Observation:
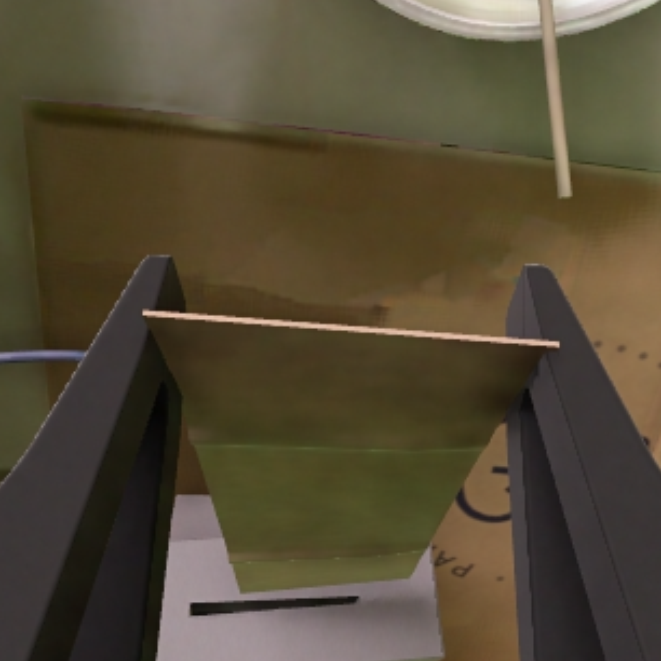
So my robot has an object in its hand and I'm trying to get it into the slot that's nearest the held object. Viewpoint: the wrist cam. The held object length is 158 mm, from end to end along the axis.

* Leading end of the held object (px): (326, 584)
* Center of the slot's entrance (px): (275, 603)
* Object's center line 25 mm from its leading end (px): (328, 566)
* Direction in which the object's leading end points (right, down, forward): [-0.07, 0.48, 0.88]

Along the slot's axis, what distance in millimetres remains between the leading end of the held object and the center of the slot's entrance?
Hard to tell when looking along the axis: probably 0 to 28 mm. A look from the side would help.
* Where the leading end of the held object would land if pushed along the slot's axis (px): (321, 596)
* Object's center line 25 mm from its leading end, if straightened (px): (334, 564)

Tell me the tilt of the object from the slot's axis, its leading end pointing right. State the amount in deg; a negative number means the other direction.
4

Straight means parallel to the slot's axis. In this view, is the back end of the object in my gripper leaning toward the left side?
Yes

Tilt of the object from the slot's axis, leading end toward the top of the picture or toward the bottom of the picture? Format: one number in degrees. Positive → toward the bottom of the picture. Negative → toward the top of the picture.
-1

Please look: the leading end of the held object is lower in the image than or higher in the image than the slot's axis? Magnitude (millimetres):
Higher, 2 mm

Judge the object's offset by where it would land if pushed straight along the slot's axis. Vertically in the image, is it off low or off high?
High
